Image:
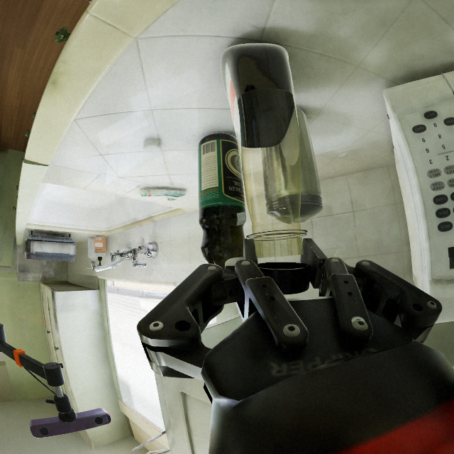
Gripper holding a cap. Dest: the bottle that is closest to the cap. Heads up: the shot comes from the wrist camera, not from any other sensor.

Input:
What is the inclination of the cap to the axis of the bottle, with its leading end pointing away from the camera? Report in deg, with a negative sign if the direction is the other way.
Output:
-6

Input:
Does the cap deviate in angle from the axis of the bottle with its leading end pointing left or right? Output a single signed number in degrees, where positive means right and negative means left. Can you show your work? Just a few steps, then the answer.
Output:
Leading end at [281, 265]
10 mm back along its center line: [281, 279]
If it were straight, that would be at [282, 279]
The difference has a component of 1.3 px left
At about 1.45 px/mm, that's 1.3 / 1.45 = 0.9 mm
Its tail end leans asin(0.9 / 10) = 5° that way, so its leading end points right
=> 5

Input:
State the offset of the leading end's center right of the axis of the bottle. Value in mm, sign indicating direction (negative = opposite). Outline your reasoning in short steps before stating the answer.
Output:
Leading end at [281, 265], bottle at [278, 256]
Gap along the axis ≈ 5.9 mm
Pushed straight on, it lands at [280, 256]
Its miss has a component of 2.3 px right
Scale that way ≈ 1.44 px/mm
Offset = 2.3 / 1.44 = 1.6 mm
=> 1.6

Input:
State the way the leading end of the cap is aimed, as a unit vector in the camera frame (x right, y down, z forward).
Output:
[0.00, -1.00, 0.04]

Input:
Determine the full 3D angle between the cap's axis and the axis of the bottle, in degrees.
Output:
8 deg
